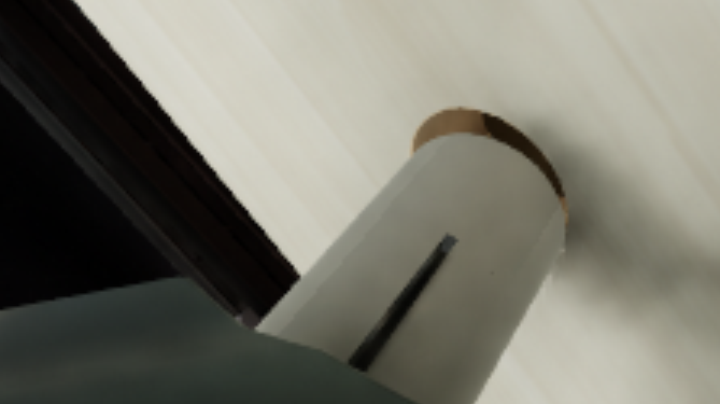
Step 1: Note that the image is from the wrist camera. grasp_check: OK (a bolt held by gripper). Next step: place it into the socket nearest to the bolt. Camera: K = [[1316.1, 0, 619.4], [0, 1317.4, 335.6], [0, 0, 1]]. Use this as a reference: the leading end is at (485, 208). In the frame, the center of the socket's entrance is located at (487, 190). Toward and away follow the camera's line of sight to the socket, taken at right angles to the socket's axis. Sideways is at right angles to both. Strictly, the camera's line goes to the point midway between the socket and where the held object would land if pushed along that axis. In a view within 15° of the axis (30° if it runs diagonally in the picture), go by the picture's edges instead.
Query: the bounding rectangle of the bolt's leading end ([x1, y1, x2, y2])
[404, 130, 567, 279]

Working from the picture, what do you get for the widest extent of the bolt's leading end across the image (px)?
178

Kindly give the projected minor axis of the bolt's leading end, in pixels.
131

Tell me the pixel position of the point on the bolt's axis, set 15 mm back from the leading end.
(405, 318)

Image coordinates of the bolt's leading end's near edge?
(533, 159)

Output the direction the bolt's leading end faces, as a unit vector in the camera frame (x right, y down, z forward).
[0.32, -0.61, 0.72]

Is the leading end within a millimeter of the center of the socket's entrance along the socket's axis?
No

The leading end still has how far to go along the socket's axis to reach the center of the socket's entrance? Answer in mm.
6.3 mm

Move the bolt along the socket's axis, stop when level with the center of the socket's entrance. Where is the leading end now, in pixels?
(523, 169)

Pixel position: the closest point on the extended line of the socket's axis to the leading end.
(448, 228)

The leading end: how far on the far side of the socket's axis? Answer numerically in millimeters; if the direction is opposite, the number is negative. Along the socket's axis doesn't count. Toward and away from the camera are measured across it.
-5.0

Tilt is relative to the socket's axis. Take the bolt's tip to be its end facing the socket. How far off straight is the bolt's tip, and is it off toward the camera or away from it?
5.6°, away from the camera

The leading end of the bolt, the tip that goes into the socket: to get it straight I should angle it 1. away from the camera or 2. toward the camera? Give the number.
2
